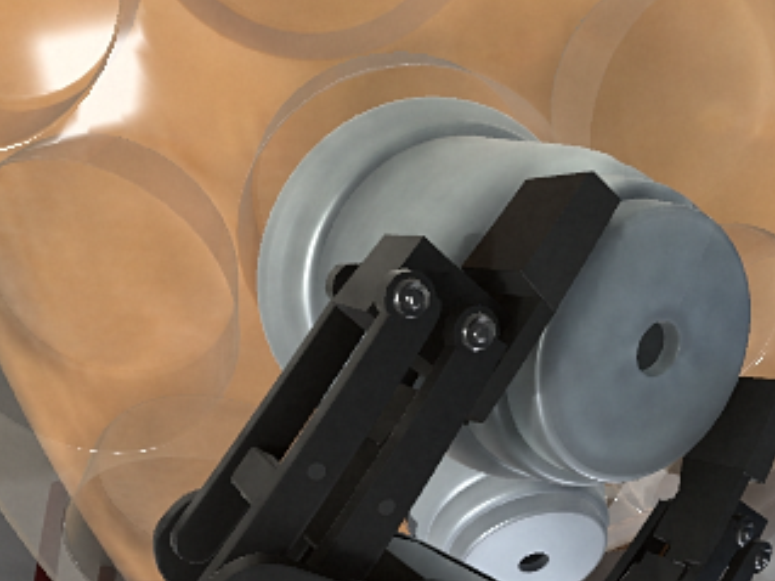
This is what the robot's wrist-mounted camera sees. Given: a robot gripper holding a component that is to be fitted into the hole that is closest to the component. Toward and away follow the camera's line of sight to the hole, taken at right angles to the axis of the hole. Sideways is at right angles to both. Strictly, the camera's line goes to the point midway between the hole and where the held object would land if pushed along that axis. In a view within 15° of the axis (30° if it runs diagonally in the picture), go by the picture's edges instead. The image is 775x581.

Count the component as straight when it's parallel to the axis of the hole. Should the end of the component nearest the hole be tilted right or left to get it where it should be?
right

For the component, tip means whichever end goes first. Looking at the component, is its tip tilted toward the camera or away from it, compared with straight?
away
